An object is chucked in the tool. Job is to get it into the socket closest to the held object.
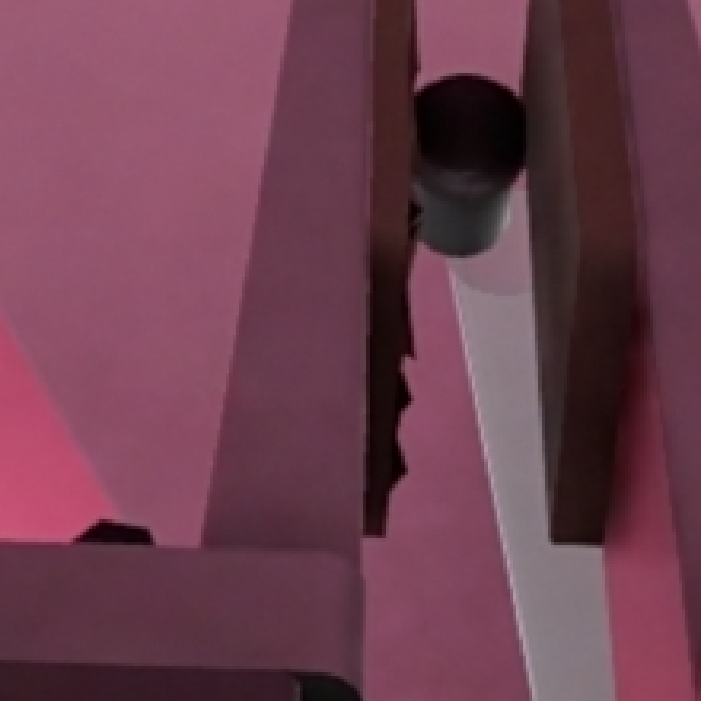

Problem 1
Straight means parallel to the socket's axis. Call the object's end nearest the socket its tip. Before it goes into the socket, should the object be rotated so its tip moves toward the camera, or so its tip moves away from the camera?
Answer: It should be rotated so its tip moves toward the camera.

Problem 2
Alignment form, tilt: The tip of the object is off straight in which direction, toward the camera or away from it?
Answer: The tip is off straight by 13.4° away from the camera.

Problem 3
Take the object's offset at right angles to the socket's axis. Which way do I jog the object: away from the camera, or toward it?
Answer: toward

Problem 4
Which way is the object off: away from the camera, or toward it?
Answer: away

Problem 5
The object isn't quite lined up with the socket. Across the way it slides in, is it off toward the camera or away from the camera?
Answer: away

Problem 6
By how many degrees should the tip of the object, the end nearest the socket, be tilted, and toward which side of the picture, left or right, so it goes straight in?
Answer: 8.4° to the right

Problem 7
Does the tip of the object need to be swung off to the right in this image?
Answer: Yes.

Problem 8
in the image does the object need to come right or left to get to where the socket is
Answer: right
